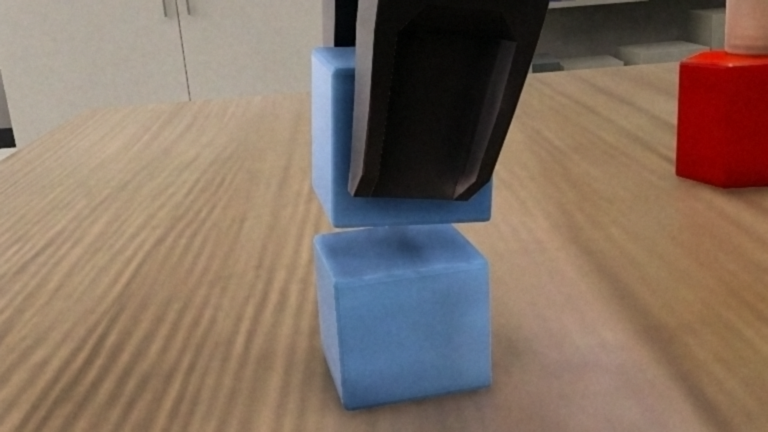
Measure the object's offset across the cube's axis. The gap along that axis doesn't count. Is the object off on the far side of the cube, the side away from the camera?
No
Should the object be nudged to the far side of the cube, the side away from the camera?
Yes
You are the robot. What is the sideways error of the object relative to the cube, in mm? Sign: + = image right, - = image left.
+0.7 mm
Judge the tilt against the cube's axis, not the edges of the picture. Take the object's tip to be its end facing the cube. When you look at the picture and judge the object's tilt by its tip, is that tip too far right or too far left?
The tip is too far left.
